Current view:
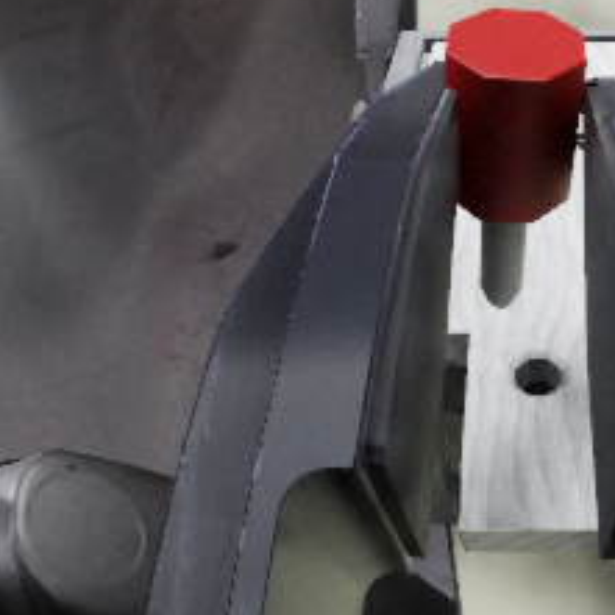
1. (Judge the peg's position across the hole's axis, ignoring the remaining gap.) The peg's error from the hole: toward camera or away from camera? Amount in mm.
Away from camera, 2.6 mm.
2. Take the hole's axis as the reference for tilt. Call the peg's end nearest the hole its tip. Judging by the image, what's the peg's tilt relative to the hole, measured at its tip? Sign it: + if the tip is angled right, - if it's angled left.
-4.9°
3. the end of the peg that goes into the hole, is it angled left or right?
left
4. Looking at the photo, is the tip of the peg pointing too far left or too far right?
It's pointing too far left.
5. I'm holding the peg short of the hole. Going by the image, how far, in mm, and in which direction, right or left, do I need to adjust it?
4.9 mm, right
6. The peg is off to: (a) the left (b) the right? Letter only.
a
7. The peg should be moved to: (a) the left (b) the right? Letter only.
b
